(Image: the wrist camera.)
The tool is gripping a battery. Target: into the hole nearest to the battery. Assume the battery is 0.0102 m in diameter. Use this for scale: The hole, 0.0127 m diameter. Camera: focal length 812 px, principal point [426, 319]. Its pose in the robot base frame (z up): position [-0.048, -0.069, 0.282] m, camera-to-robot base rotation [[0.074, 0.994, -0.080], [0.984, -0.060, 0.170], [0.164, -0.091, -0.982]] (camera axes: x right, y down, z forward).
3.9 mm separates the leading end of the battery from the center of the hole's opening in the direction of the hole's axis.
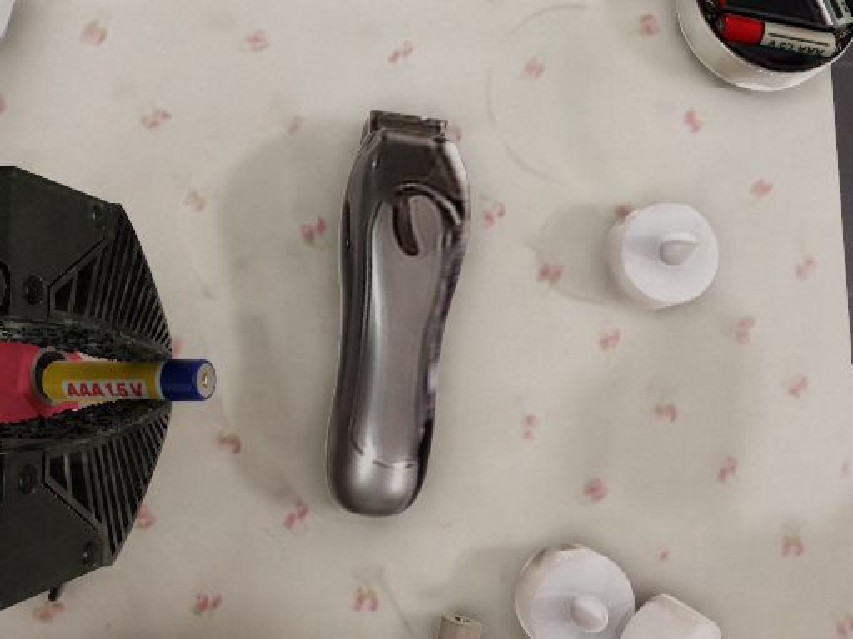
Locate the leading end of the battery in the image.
[54, 380]

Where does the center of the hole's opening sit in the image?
[52, 375]

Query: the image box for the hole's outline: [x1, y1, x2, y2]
[34, 350, 70, 399]

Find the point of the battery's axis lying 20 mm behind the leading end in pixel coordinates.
[122, 380]

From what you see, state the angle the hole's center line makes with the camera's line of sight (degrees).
49

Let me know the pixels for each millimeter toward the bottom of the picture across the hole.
3.8

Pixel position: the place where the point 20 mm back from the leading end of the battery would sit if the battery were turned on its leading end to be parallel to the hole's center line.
[121, 375]

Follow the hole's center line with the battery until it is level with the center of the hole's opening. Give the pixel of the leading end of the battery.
[42, 381]

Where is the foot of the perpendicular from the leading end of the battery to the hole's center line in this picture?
[65, 374]

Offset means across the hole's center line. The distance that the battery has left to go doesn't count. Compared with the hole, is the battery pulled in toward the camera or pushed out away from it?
Pulled in

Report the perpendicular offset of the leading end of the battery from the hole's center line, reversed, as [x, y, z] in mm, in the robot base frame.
[-1.6, 1.7, -3.4]

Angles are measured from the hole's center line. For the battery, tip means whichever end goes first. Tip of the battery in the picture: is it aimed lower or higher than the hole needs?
higher

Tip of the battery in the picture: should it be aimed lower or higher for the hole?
lower

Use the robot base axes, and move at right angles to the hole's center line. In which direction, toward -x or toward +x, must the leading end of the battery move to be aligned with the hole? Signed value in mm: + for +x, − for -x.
-2

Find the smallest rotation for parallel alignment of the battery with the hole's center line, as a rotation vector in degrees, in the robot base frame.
[0, -2, 3]

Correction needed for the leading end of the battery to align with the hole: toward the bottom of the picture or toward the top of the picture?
up

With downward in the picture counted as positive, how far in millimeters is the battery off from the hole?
+1 mm
